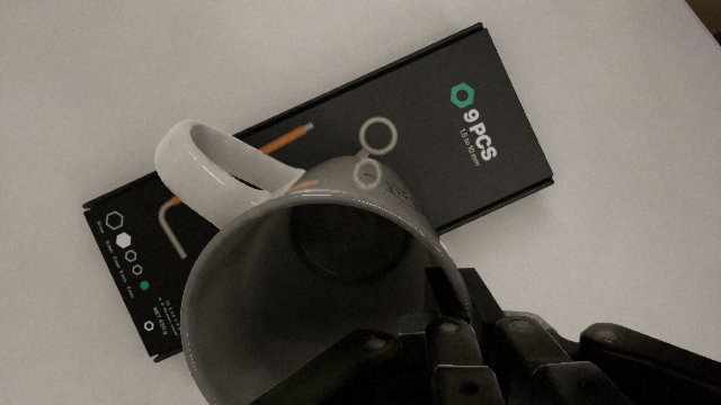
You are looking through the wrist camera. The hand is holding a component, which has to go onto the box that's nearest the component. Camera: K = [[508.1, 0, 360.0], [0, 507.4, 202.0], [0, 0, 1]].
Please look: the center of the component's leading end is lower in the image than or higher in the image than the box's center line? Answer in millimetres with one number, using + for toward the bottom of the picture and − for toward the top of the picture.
14

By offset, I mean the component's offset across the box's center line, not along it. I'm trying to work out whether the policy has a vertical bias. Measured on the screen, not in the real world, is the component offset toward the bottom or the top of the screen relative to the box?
Bottom

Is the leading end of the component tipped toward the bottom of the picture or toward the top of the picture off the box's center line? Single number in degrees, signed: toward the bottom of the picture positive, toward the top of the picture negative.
-12

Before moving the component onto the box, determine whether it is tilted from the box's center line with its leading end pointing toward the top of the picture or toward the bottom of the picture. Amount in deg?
12 degrees up

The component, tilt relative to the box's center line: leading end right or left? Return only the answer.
right
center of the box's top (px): (317, 194)
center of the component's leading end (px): (352, 221)
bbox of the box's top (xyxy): [80, 25, 555, 359]
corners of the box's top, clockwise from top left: (80, 211), (487, 25), (555, 176), (149, 359)
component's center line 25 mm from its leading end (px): (348, 234)
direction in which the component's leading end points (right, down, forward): [0.04, -0.22, 0.97]
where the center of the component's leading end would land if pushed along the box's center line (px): (352, 220)
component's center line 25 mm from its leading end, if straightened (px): (350, 224)
